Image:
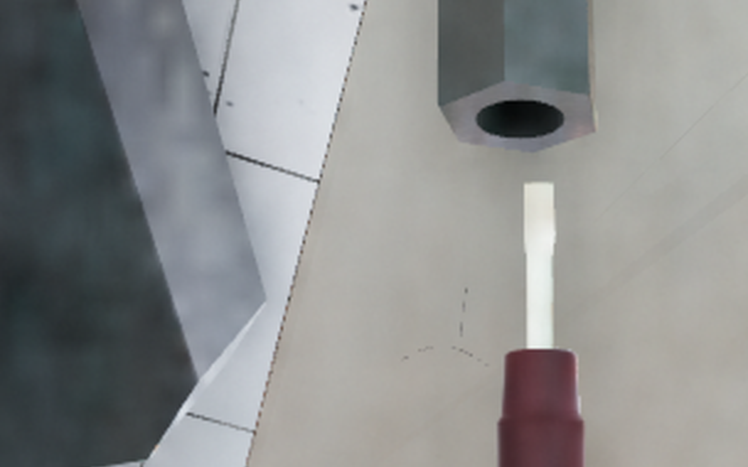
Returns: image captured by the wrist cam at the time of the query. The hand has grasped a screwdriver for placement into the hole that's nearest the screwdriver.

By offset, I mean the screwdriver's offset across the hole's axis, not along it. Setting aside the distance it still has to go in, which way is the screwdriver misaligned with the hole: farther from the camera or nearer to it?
Nearer

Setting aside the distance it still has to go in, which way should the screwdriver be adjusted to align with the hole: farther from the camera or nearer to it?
Farther

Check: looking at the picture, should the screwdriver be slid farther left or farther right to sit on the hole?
Farther left

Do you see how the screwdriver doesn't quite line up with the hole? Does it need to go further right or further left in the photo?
It needs to go further left.

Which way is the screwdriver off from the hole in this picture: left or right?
right

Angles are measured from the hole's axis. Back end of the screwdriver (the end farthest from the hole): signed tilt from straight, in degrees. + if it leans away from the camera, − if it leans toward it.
5°
